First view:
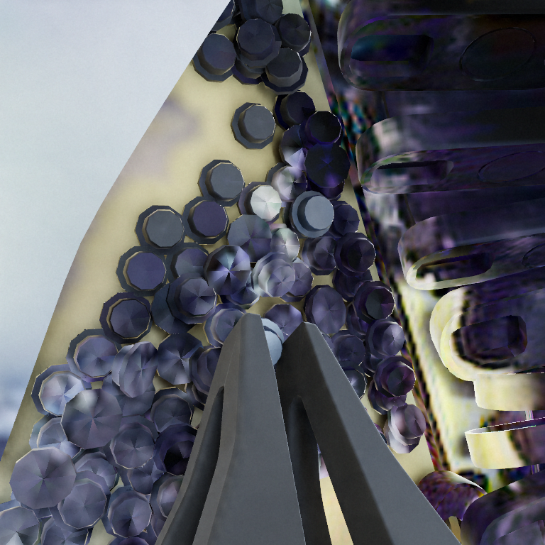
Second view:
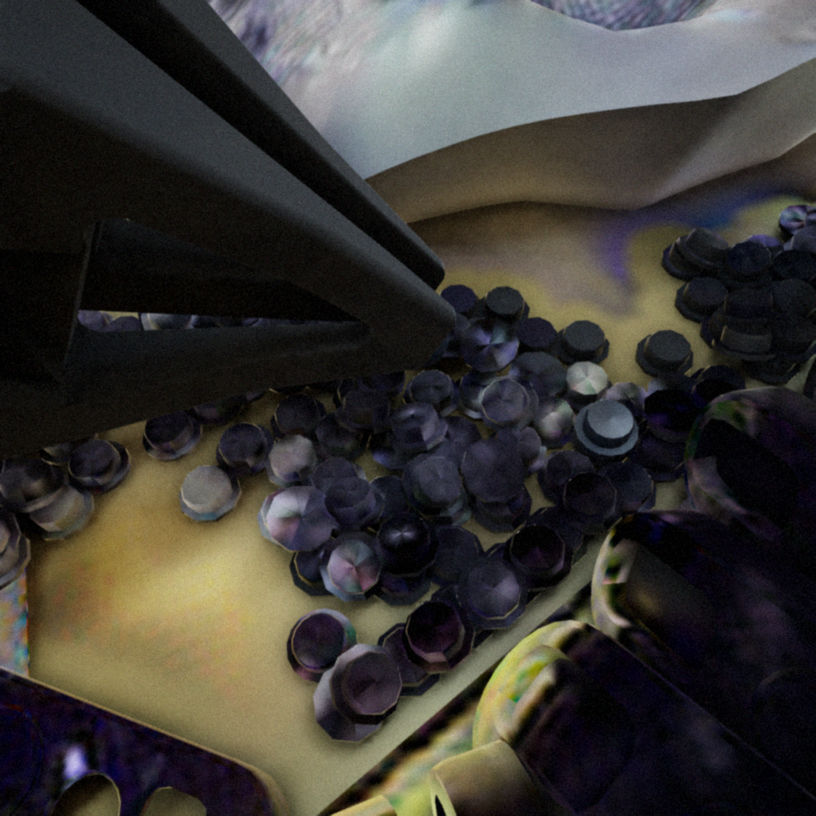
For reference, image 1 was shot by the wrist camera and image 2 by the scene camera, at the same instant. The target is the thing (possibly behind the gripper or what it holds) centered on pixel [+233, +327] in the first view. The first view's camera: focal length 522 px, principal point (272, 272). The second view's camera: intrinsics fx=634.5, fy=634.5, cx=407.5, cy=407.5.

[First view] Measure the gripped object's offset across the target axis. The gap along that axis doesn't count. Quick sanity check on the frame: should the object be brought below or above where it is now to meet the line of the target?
Above
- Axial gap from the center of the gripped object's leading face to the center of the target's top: 15.7 mm

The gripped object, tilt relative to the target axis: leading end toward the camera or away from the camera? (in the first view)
Away
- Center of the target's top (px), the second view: (431, 385)
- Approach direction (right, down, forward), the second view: [0.05, 0.53, 0.85]
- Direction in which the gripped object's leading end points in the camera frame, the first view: [-0.32, -0.14, 0.94]
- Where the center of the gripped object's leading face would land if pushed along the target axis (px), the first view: (231, 338)
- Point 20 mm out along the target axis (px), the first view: (265, 334)
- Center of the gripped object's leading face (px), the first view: (256, 344)
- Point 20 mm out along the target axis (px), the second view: (429, 329)

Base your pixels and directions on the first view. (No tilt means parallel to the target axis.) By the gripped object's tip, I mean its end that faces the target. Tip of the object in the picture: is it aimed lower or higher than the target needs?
higher

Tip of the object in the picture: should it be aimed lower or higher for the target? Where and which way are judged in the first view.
lower
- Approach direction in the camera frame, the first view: [-0.43, 0.02, 0.90]
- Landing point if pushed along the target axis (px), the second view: (419, 387)
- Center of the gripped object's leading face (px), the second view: (416, 344)

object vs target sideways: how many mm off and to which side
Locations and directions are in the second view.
2.7 mm, left

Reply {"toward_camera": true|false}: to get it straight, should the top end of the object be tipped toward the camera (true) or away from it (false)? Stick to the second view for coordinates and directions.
{"toward_camera": true}
